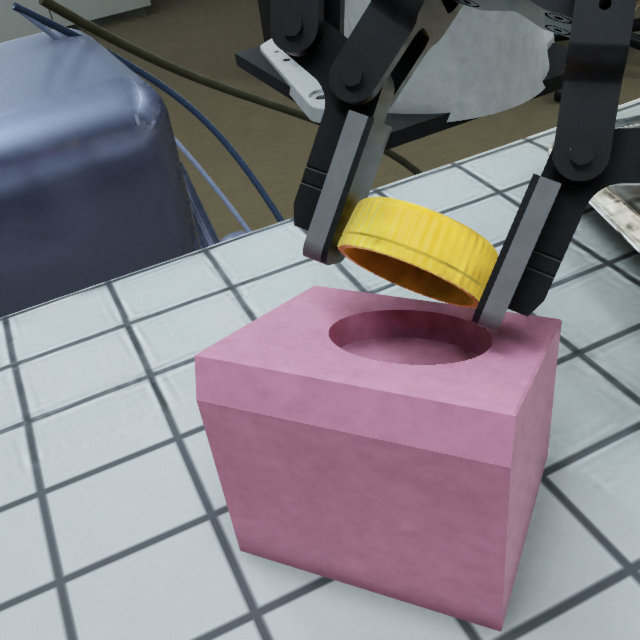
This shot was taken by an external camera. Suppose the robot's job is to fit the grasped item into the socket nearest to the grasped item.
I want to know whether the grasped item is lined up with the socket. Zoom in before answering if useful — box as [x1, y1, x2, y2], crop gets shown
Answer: [250, 160, 570, 480]
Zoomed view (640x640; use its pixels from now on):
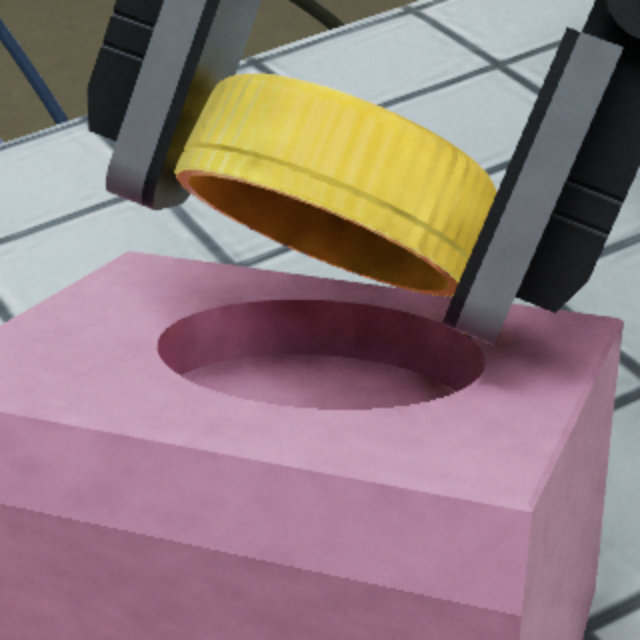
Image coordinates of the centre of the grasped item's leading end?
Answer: (316, 234)
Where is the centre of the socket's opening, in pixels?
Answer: (319, 348)
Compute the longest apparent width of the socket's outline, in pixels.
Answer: 329 px
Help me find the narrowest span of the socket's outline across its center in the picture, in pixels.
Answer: 108 px
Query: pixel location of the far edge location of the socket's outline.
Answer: (321, 300)
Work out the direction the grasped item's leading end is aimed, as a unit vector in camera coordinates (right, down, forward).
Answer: [-0.39, 0.92, -0.07]
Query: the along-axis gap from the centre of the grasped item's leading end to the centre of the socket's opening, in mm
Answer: 15.5 mm
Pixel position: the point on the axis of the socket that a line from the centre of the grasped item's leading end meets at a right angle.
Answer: (325, 234)
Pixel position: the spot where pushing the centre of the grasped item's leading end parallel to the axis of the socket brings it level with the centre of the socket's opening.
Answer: (310, 349)
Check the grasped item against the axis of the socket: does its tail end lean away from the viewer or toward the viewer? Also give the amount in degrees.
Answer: away, 25 deg
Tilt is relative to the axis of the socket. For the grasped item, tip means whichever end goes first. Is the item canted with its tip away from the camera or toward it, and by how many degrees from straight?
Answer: Tip toward the camera, 25°
